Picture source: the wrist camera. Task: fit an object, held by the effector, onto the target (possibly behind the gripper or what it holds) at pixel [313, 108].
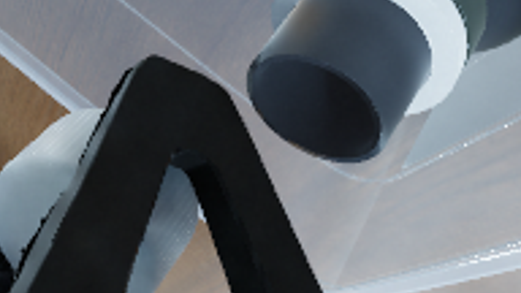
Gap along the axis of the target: 18.2 mm
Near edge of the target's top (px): (350,70)
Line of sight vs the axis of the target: 53 degrees
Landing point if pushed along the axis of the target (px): (176,115)
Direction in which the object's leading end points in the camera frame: [0.46, -0.46, 0.76]
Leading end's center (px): (116,187)
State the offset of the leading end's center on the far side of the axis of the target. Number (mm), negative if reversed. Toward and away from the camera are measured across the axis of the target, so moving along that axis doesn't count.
25.4
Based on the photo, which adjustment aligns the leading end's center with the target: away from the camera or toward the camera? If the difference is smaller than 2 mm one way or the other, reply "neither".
Toward
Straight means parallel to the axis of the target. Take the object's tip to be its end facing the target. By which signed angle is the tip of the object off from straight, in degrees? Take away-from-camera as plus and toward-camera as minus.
+23°
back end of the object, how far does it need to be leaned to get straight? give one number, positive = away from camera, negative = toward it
+23°
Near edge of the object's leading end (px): (154,129)
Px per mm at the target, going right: 7.1
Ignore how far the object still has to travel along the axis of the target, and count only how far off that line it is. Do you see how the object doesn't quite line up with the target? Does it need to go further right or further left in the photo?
It needs to go further right.
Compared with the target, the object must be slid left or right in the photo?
Right
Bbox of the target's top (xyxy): [245, 48, 388, 163]
